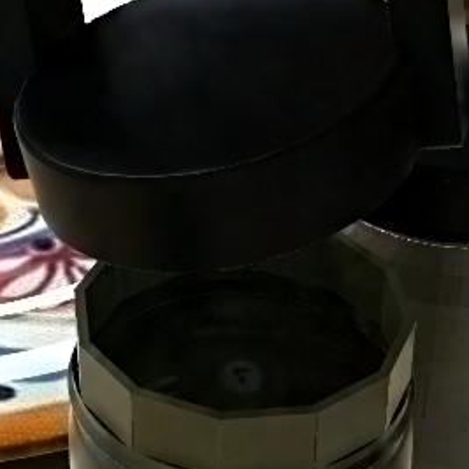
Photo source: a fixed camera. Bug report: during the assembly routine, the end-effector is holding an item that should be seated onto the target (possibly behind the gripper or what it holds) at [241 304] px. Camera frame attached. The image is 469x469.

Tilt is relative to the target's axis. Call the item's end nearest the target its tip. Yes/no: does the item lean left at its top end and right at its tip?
yes
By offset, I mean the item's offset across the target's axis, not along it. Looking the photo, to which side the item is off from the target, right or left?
Left
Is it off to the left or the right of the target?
left
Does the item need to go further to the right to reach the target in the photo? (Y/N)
Y
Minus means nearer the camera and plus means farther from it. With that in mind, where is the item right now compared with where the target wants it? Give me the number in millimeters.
+7.6 mm
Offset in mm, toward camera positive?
-7.6 mm
